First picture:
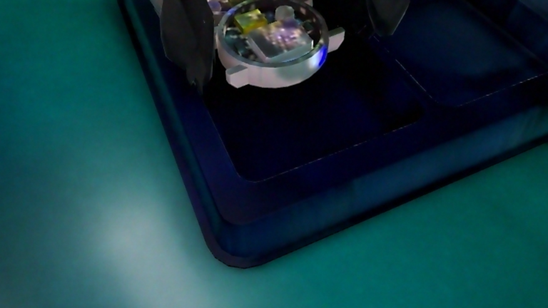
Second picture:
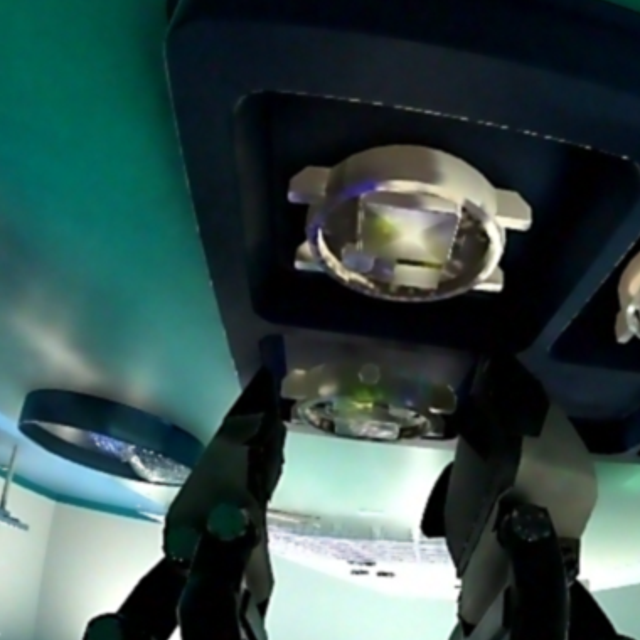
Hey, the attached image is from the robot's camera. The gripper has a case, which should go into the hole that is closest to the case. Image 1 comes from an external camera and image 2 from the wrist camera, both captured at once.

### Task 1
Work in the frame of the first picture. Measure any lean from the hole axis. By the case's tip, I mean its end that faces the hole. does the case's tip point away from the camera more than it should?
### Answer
yes
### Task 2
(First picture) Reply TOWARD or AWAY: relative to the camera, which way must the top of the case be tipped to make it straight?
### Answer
AWAY
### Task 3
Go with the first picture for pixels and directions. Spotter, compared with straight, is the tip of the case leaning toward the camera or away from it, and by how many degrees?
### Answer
Away from the camera, 2°
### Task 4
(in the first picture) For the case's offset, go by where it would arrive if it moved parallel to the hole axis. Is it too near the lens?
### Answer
No
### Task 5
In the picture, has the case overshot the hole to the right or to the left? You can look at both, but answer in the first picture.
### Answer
It has overshot to the left.
